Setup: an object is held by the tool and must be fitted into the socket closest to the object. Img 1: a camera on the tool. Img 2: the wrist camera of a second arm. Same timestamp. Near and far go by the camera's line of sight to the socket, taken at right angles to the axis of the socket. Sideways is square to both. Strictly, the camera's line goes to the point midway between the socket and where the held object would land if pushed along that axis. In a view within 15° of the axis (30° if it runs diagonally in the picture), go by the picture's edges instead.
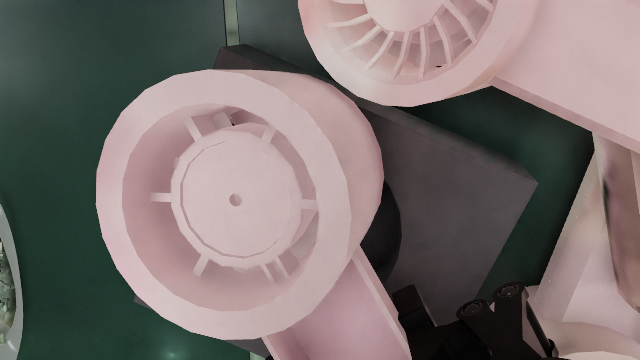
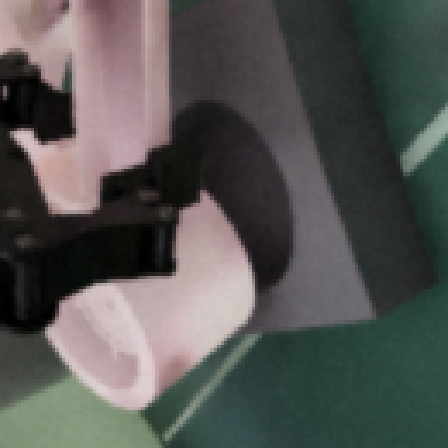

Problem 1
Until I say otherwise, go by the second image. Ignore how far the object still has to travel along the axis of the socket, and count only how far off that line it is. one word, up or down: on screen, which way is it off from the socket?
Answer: down

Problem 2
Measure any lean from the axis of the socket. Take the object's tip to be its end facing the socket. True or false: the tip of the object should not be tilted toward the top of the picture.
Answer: True

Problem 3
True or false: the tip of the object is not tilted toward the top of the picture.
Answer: False

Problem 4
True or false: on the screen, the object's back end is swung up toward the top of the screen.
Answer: False

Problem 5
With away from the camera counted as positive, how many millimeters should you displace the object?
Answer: -19.9 mm
